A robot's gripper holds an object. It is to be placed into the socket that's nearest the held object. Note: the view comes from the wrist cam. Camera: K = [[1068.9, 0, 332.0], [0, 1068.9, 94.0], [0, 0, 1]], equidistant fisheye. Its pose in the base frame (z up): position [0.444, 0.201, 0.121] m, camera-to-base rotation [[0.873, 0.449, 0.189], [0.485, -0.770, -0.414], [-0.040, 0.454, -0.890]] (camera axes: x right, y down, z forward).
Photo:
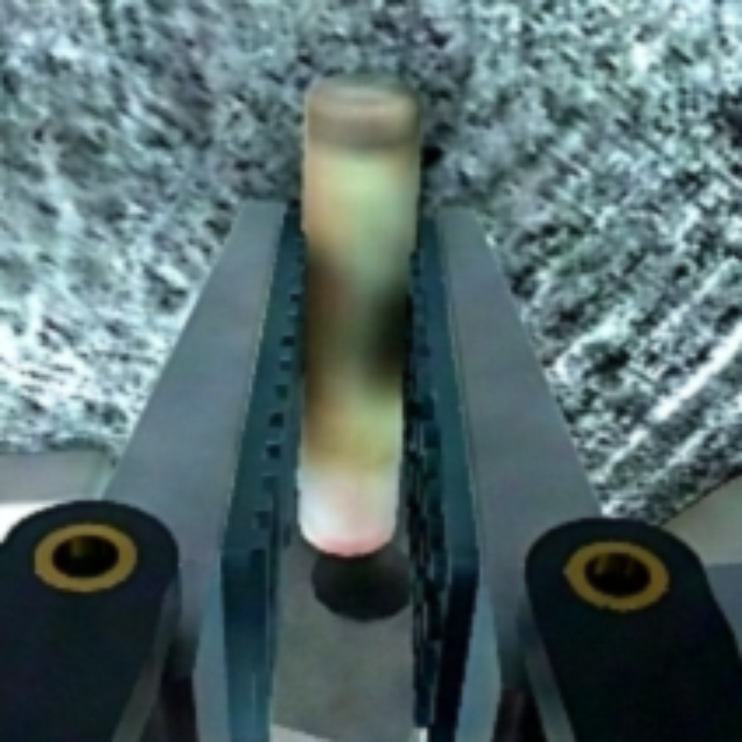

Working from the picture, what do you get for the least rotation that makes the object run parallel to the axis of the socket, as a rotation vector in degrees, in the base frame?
[7, 4, 0]
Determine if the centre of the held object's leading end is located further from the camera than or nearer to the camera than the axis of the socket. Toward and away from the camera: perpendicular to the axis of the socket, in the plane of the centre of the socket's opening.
Further
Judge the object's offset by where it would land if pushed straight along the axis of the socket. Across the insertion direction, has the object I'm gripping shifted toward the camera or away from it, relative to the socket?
It has shifted away from the camera.
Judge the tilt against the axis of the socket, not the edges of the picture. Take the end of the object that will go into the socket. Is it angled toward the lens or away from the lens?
Toward the lens
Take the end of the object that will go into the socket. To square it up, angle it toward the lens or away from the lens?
Away from the lens
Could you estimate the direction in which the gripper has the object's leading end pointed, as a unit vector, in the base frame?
[0.47, -0.87, 0.14]
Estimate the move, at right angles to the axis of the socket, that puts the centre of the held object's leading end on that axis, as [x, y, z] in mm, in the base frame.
[2.3, 1.2, 6.8]
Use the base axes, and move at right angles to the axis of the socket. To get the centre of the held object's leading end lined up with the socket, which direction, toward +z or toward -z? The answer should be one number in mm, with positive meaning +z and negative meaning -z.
6.8
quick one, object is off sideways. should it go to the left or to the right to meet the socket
to the right
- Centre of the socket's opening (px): (364, 578)
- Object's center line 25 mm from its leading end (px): (353, 377)
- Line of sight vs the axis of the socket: 37°
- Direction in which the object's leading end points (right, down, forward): [-0.02, 0.95, 0.32]
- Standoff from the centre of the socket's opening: 1.9 mm
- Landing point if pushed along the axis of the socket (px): (346, 538)
